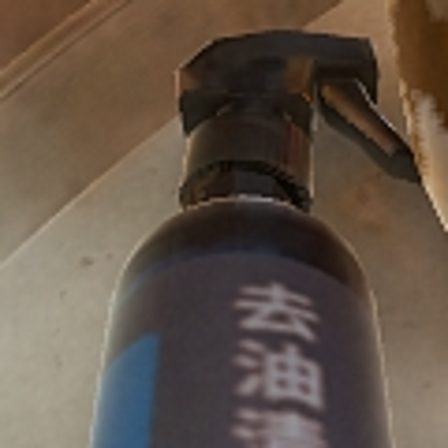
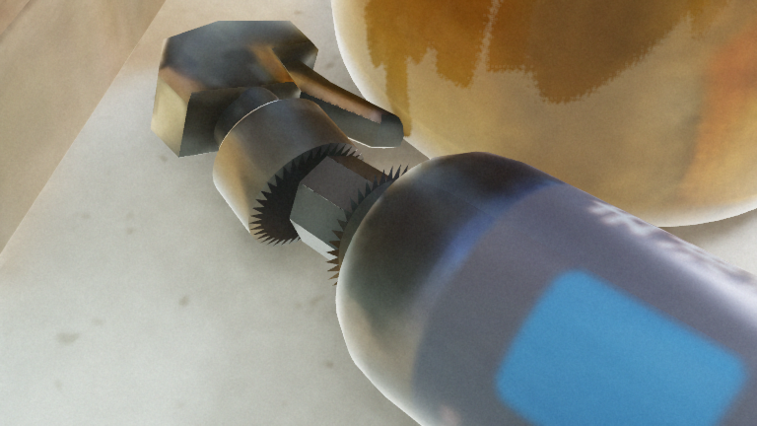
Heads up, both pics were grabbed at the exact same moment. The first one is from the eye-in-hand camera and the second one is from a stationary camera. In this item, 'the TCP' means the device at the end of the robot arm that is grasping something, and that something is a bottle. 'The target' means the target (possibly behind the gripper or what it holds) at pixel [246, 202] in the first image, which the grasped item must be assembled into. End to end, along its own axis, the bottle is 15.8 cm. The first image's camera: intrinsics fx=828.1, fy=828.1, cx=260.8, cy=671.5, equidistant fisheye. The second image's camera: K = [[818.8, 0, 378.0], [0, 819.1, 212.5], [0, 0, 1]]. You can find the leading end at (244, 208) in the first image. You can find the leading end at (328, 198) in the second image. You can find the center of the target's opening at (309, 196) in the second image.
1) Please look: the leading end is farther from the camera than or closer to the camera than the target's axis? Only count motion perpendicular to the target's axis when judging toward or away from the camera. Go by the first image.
Closer
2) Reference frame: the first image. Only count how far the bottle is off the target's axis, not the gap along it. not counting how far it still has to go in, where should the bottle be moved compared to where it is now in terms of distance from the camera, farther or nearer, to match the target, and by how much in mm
farther, 4.1 mm
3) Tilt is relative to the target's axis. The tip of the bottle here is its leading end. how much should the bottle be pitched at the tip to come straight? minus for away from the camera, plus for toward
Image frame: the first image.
+16.5°
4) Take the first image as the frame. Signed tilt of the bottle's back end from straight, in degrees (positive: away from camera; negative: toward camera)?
-16.5°
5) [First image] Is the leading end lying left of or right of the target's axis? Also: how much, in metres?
Left, 0.0003 m
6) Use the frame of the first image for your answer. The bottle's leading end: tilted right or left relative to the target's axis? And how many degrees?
Left, 2.5 deg
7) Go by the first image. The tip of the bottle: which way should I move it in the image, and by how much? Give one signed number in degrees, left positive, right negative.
-2.5°
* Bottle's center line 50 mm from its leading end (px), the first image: (242, 367)
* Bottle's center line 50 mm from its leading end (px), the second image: (516, 317)
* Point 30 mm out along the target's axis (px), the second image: (390, 295)
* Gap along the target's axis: 0.0052 m
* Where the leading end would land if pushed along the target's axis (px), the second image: (314, 182)
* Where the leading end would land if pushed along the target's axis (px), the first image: (245, 190)
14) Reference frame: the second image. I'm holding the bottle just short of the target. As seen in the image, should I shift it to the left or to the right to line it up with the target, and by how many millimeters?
To the left, 2.8 mm
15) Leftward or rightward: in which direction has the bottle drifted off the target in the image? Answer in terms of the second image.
Rightward
